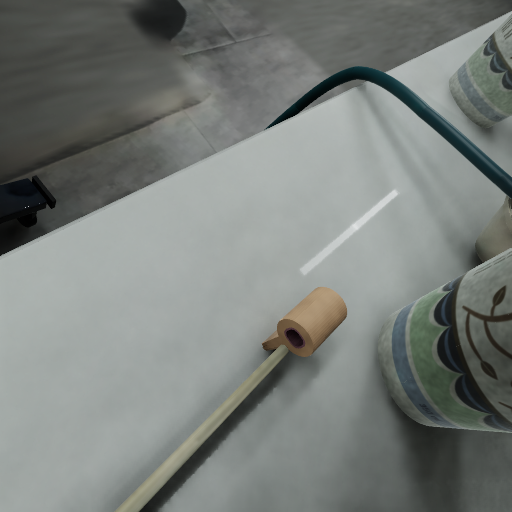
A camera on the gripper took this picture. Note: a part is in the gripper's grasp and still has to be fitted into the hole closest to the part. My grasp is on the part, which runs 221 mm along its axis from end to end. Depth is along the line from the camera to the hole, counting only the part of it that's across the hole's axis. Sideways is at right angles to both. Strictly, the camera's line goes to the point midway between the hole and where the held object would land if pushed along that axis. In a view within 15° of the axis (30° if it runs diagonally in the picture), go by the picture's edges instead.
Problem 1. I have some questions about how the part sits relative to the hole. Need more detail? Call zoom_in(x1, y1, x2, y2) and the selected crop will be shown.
zoom_in(210, 290, 310, 390)
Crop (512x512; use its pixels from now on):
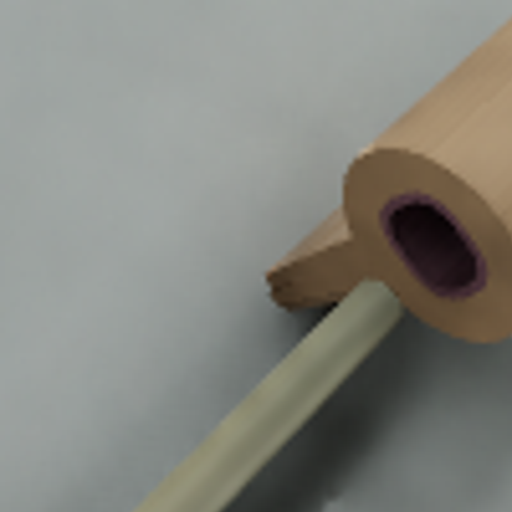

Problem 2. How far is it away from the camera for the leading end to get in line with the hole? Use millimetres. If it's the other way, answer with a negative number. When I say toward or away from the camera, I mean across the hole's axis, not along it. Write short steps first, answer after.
Leading end at (386,295), hole at (433,246)
Gap along the axis ≈ 1.3 mm
Pushed straight in, it lands at (396,285)
Its miss has a component of 53.5 px away from the camera
Scale that way ≈ 7.58 px/mm
Offset = 53.5 / 7.58 = 7.1 mm
=> -7.1
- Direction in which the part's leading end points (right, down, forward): [0.65, -0.51, 0.57]
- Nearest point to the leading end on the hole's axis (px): (423,256)
